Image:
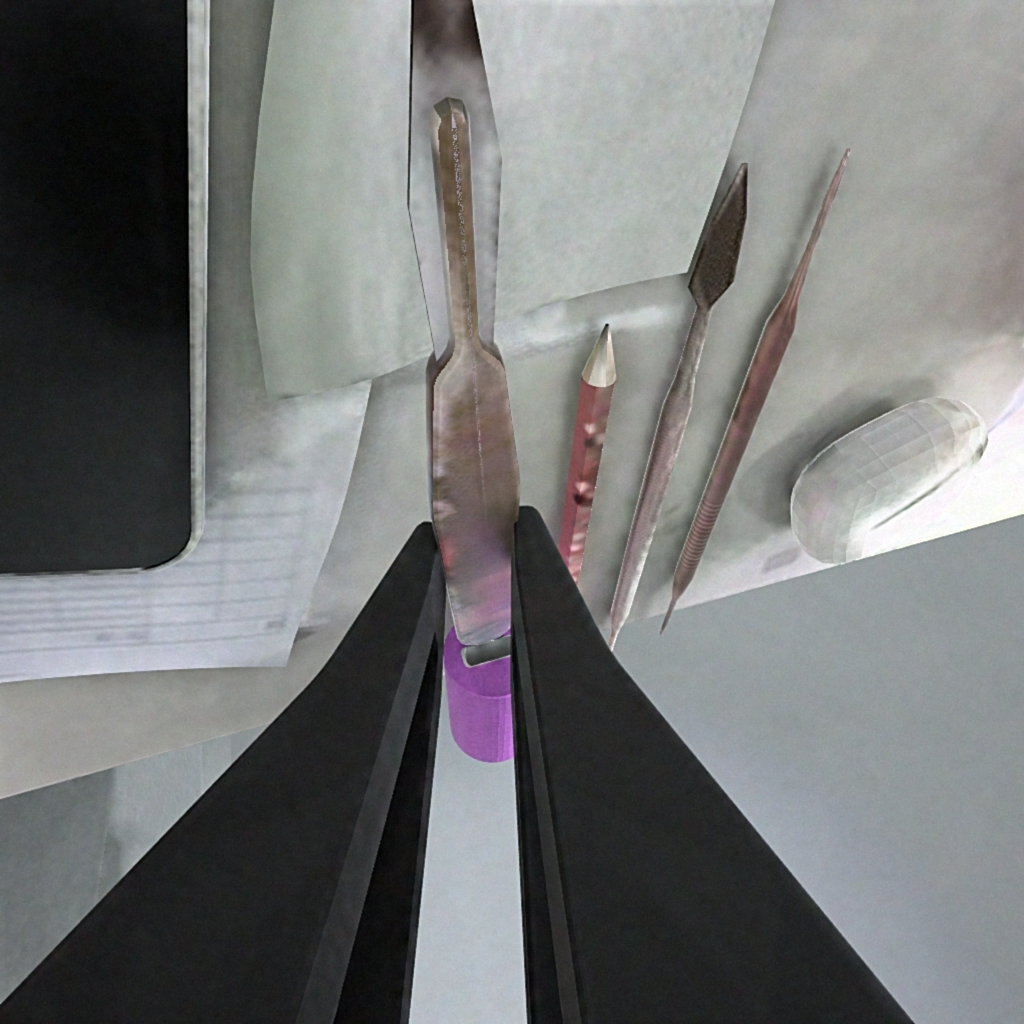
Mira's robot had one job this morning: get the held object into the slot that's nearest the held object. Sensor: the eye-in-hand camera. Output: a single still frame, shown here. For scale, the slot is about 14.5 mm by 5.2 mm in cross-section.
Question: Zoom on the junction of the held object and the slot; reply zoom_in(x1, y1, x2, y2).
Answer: zoom_in(340, 500, 620, 780)
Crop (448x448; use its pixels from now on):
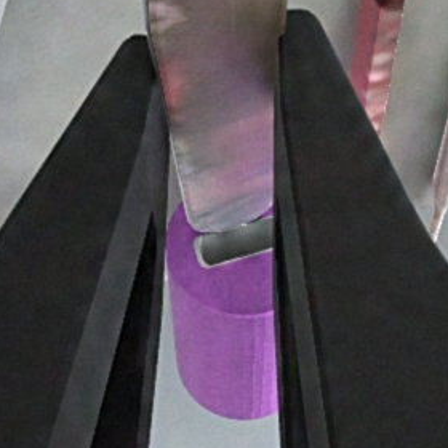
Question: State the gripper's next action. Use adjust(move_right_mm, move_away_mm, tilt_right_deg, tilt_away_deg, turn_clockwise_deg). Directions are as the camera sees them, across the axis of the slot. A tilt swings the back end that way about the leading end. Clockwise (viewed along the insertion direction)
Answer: adjust(2.1, 4.1, 0, 18, 0)
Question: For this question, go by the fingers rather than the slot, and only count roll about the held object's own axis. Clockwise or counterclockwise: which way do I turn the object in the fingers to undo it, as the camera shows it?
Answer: clockwise
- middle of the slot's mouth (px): [245, 239]
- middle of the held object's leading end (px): [231, 220]
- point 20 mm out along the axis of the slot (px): [247, 169]
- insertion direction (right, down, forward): [-0.03, 0.65, 0.76]
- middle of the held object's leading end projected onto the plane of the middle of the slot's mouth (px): [232, 264]
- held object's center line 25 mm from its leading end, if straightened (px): [231, 117]
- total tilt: 18.3°
